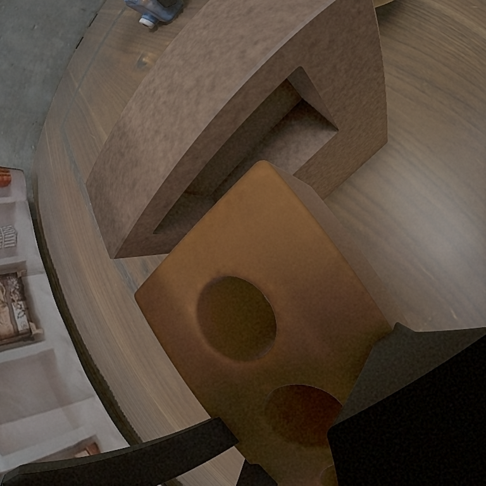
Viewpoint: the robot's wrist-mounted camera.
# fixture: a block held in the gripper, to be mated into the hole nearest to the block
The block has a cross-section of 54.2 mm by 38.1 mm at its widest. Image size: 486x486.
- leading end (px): (223, 235)
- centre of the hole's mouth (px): (256, 172)
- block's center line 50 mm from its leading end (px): (320, 375)
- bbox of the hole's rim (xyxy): [151, 64, 339, 234]
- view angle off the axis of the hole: 62°
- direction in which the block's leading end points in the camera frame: [-0.56, -0.80, 0.23]
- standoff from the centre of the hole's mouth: 8.5 mm
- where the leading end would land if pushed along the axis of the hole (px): (209, 214)
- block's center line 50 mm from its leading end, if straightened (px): (319, 379)
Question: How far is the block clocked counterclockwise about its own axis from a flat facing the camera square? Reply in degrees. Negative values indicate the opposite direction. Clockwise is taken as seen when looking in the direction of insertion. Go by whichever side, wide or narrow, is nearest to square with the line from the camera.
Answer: 29
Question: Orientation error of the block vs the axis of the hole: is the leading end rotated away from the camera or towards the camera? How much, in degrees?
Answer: towards, 4°
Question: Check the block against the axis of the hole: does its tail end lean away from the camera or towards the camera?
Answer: away
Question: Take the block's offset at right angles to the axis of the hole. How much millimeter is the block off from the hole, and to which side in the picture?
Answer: 18.8 mm to the left
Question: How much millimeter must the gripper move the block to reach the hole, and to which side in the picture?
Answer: 18.8 mm to the right
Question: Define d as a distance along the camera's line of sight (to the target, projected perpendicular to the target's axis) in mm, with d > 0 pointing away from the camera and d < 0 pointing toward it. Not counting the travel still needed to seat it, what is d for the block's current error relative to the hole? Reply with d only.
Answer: 4.0
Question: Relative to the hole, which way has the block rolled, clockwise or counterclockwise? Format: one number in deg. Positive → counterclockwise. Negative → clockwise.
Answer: -1
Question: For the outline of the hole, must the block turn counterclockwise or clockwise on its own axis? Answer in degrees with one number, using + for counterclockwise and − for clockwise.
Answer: 1
